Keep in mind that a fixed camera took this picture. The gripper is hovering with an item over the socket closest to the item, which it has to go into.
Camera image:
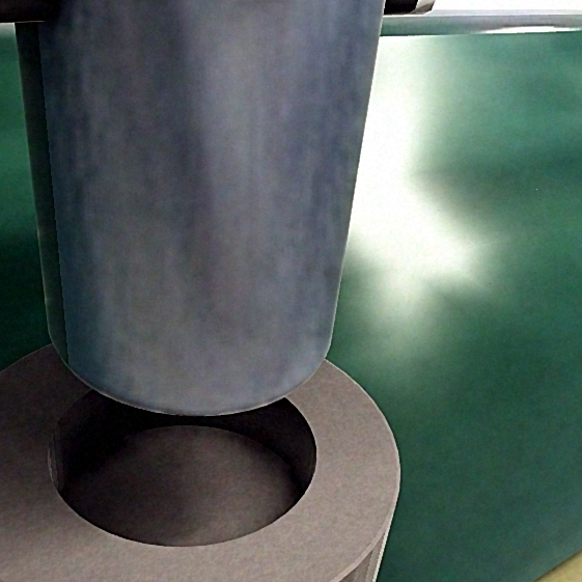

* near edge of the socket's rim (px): (184, 546)
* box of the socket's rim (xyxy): [47, 366, 316, 546]

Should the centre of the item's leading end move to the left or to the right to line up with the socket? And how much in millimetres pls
0.7 mm left

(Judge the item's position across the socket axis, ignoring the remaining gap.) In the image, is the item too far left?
No
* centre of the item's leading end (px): (196, 331)

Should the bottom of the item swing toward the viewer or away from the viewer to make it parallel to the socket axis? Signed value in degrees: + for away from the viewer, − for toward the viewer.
-1
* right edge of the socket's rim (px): (316, 448)
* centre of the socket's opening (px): (189, 446)
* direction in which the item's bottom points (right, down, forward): [-0.23, 0.75, 0.62]
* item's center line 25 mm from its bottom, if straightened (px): (200, 235)
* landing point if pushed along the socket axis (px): (192, 437)

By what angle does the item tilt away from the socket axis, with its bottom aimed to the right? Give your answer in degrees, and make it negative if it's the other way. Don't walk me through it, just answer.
0

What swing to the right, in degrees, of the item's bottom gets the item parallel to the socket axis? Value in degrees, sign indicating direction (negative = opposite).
0

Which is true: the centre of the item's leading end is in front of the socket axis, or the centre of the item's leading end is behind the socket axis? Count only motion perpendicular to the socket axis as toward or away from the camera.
behind

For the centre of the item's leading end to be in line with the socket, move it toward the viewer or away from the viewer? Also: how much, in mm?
3.1 mm toward
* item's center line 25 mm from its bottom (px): (199, 236)
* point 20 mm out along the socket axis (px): (191, 385)
